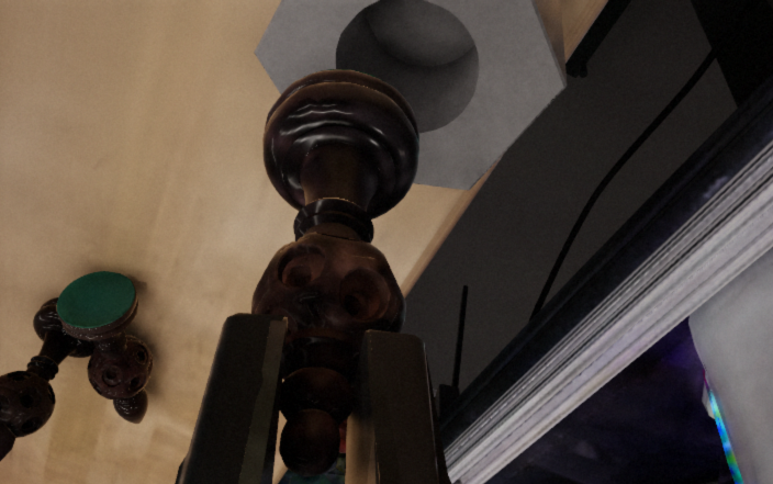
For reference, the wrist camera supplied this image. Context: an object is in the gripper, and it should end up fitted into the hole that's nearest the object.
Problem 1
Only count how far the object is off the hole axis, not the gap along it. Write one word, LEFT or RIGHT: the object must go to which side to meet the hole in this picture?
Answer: RIGHT
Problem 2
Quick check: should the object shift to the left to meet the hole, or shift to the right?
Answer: It should shift to the right.
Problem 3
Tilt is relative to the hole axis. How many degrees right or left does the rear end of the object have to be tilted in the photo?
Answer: 9° left.
